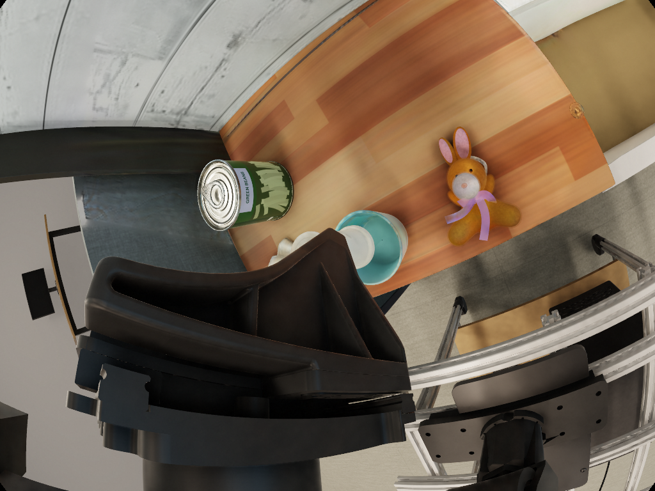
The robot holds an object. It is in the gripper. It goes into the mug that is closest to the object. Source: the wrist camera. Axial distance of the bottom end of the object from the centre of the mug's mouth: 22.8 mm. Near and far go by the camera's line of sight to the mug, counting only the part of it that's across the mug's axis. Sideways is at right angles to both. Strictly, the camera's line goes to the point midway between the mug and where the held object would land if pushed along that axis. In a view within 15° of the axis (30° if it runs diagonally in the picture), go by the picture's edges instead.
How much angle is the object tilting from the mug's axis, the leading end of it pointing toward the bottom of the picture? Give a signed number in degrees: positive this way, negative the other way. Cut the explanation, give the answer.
4

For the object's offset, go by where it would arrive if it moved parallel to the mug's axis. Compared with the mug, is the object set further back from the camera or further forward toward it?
Further forward
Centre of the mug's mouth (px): (365,248)
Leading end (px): (355,246)
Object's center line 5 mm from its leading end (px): (351,247)
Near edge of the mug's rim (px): (395,233)
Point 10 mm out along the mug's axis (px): (359,251)
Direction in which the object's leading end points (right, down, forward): [0.54, -0.13, 0.83]
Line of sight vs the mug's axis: 27 deg
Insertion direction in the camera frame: [0.52, -0.20, 0.83]
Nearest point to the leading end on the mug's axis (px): (351,255)
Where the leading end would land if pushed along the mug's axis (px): (368,240)
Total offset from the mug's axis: 7.1 mm
